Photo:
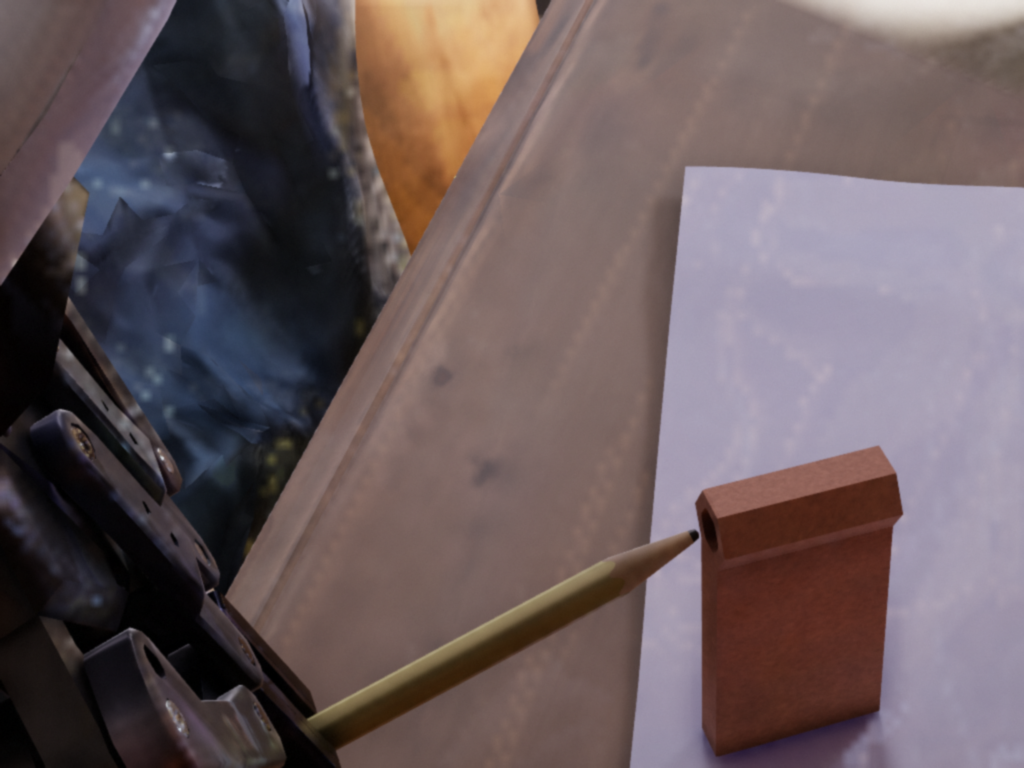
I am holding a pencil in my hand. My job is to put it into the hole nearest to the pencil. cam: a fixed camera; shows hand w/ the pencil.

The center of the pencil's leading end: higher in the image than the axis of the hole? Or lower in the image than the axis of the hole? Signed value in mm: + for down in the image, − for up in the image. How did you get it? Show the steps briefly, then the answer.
Leading end at (698, 532), hole at (709, 531)
Gap along the axis ≈ 1.8 mm
Pushed straight in, it lands at (708, 529)
Its miss has a component of 1.3 px up in the image
Scale that way ≈ 5.71 px/mm
Offset = 1.3 / 5.71 = 0.2 mm
So: -0.2
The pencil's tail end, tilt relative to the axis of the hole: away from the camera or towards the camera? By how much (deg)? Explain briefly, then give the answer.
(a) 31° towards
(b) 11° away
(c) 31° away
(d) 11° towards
If it were straight, the pencil would be seen about 76° from end-on
It's seen about 87° from end-on
Its tail end leans 87 - 76 = 11° away from the camera, so its leading end points towards the camera
So: b
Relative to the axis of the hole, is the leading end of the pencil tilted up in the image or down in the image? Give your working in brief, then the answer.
Leading end at (698, 532)
50 mm back along its center line: (447, 667)
If it were straight, that would be at (424, 602)
The difference has a component of 69.8 px down in the image
At about 5.79 px/mm, that's 69.8 / 5.79 = 12.1 mm
Its tail end leans asin(12.1 / 50) = 14° that way, so its leading end points up in the image
So: Up
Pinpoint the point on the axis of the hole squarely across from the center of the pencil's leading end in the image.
(699, 533)
